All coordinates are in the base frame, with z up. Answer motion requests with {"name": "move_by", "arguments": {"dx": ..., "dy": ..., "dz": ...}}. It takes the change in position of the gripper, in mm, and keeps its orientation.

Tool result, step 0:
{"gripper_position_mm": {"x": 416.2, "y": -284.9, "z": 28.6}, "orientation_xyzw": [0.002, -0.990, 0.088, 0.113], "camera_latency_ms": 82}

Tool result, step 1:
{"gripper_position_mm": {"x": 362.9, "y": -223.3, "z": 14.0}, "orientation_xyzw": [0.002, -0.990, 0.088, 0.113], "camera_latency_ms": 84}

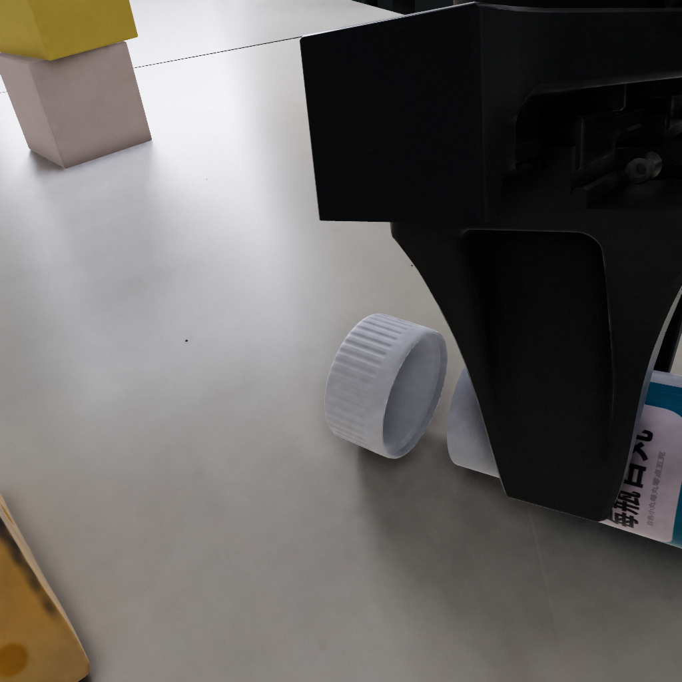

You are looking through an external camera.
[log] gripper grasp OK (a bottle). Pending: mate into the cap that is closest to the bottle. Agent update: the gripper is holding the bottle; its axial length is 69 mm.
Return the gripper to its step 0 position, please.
{"name": "move_by", "arguments": {"dx": 53.3, "dy": -61.6, "dz": 14.6}}
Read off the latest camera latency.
84 ms
